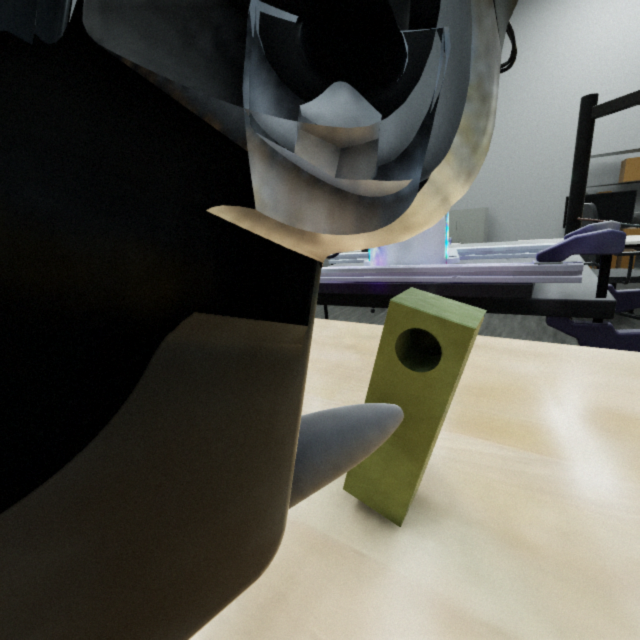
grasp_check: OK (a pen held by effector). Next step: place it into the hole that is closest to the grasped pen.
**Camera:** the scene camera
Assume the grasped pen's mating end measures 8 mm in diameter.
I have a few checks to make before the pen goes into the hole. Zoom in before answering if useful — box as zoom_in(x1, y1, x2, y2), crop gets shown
zoom_in(320, 260, 570, 510)
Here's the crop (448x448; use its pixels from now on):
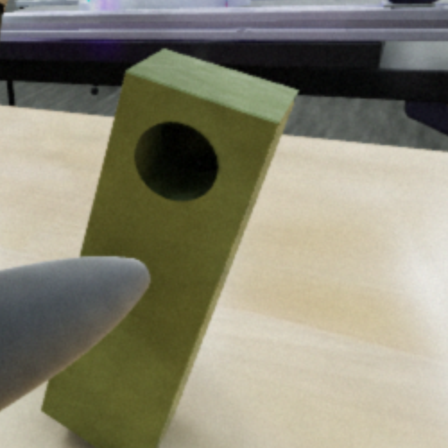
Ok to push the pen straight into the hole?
No. Swing the pen's back end 20° toward the bottom of the picture, pivoting on its leading end. Shift the pen 2.5 mm left and 7.3 mm toward the top of the picture. Then slide it straight in.
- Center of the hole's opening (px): [174, 162]
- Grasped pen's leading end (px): [135, 275]
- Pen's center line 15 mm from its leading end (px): [88, 297]
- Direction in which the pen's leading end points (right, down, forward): [0.53, 0.08, 0.84]
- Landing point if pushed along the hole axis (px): [185, 207]
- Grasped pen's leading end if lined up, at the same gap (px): [120, 220]
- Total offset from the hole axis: 7.7 mm
